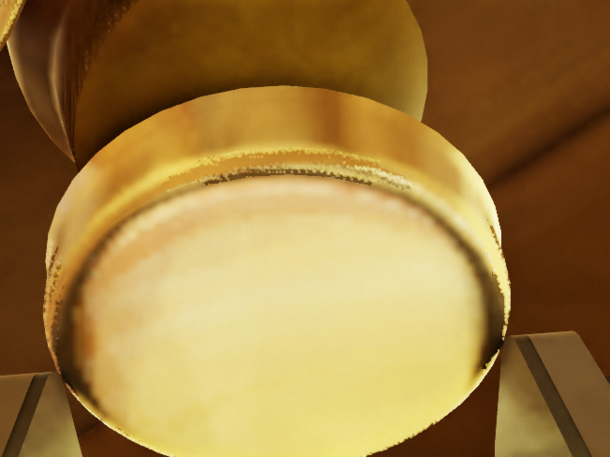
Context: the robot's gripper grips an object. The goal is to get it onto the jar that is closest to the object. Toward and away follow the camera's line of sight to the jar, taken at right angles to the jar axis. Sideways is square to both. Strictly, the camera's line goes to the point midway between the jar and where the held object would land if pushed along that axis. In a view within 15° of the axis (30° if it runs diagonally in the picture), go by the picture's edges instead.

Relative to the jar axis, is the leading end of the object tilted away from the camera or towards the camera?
Away

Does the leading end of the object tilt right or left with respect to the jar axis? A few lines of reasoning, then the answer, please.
Leading end at (275, 280)
10 mm back along its center line: (279, 345)
If it were straight, that would be at (305, 341)
The difference has a component of 24.6 px left
At about 9.27 px/mm, that's 24.6 / 9.27 = 2.7 mm
Its back end leans asin(2.7 / 10) = 16° that way, so its leading end points right
Final answer: Right

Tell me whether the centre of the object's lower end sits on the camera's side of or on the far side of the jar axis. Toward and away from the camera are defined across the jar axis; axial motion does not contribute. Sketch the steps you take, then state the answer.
Leading end at (275, 280), jar at (260, 130)
Gap along the axis ≈ 14.7 mm
Pushed straight on, it lands at (237, 202)
Its miss has a component of 52.6 px away from the camera
Scale that way ≈ 6.44 px/mm
Offset = 52.6 / 6.44 = 8.2 mm
Final answer: Far side

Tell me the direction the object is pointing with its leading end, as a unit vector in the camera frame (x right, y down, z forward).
[-0.05, -0.76, 0.65]

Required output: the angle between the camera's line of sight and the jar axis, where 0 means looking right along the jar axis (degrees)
38

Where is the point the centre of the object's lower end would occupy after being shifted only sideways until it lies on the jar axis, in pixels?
(303, 206)

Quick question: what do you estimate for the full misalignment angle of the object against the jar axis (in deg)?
17
